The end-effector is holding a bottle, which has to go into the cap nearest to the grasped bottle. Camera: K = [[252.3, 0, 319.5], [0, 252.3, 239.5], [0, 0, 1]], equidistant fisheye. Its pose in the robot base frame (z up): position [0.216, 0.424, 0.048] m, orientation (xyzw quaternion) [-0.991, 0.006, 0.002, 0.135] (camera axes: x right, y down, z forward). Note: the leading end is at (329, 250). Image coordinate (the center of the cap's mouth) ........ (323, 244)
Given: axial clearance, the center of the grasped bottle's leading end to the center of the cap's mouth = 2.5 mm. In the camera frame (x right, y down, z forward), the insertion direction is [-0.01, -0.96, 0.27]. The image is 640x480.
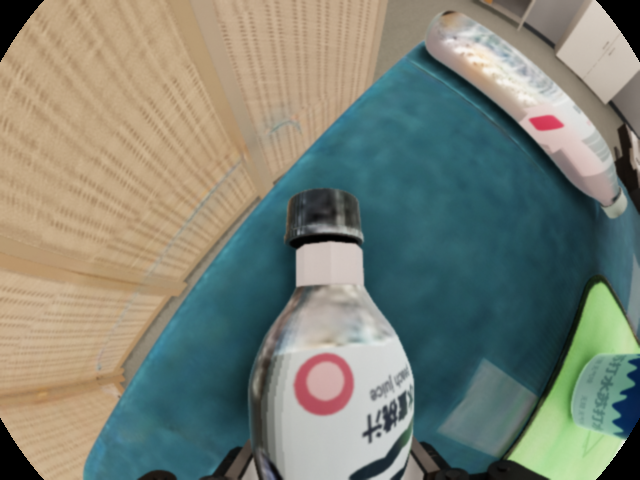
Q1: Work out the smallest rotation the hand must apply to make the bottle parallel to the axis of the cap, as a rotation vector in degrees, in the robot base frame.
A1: [0, 0, 0]
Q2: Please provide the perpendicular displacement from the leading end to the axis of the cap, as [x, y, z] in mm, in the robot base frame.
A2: [-2.3, 0.0, 0.8]
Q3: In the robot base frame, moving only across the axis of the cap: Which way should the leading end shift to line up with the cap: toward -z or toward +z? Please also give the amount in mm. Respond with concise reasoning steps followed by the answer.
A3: Move to the right ≈ -2.3 mm, along [1.00, 0.00, 0.02]
Move away from the viewer ≈ -0.8 mm, along [0.02, 0.00, -1.00]
z: -2.3 × 0.02 + -0.8 × -1.0 = 0.8 mm
=> 0.8 mm +z
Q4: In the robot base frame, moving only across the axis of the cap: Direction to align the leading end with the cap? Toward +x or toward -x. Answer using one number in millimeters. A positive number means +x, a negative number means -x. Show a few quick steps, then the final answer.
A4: Move to the right ≈ -2.3 mm, along [1.00, 0.00, 0.02]
Move away from the viewer ≈ -0.8 mm, along [0.02, 0.00, -1.00]
x: -2.3 × 1.0 + -0.8 × 0.02 = -2.3 mm
=> -2.3
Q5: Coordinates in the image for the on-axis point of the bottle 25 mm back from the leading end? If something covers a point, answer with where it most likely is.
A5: (330, 309)
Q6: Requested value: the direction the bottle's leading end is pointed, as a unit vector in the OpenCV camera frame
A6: [-0.01, -0.96, 0.27]
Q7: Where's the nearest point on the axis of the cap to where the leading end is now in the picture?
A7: (323, 249)
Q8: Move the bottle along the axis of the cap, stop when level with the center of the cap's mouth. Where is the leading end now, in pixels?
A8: (329, 244)
